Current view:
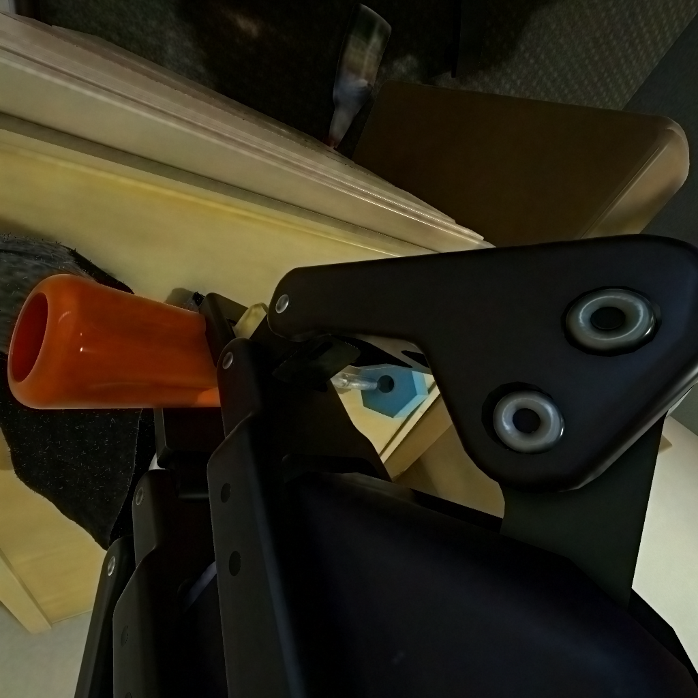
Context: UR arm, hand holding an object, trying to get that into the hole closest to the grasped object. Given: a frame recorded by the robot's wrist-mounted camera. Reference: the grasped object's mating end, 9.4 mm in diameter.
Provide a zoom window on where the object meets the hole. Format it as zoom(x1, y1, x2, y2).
zoom(330, 330, 430, 430)
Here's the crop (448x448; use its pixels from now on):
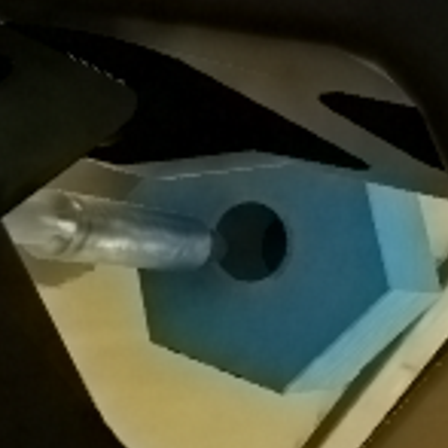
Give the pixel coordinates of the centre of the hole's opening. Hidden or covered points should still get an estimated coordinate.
(249, 241)
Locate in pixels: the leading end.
(223, 248)
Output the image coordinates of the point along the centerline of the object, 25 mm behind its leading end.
(159, 239)
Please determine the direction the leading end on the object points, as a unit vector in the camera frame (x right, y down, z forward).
[0.49, 0.16, 0.86]
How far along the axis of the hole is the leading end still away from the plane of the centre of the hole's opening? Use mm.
1.4 mm
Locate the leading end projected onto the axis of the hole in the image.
(246, 241)
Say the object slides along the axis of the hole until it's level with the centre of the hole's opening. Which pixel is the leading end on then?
(226, 248)
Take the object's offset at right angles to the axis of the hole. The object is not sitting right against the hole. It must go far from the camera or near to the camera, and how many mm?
Near to the camera, by 4.1 mm.
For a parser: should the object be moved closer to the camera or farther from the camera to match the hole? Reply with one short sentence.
It should be moved closer to the camera.
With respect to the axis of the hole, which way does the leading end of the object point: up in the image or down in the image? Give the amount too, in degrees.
0°
